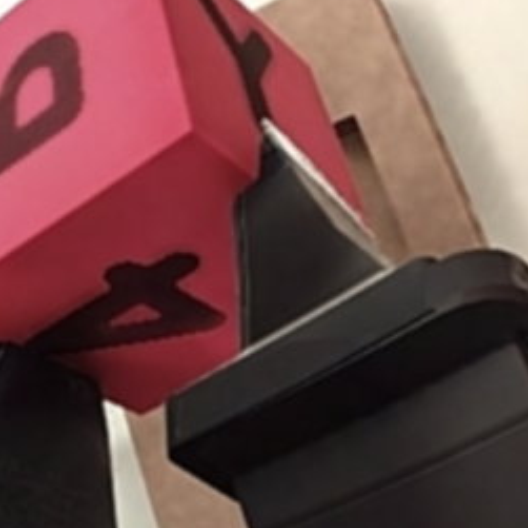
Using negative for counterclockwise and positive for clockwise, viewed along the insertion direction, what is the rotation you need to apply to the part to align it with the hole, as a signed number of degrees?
+4.0°
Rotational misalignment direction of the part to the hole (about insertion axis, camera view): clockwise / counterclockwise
counterclockwise
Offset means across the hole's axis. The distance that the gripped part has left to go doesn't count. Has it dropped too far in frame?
No
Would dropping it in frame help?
Yes
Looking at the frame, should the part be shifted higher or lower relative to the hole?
Lower
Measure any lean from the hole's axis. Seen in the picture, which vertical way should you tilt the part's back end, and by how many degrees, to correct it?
Down, 7.9°
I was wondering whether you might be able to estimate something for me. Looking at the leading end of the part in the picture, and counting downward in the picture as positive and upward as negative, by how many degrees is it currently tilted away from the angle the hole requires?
+7.9°
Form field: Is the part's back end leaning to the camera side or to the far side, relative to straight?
The back end leans 22.3° to the far side.
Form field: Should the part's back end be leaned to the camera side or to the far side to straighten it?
The back end should be leaned 22.3° to the camera side.
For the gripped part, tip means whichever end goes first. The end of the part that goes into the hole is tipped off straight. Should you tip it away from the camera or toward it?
away
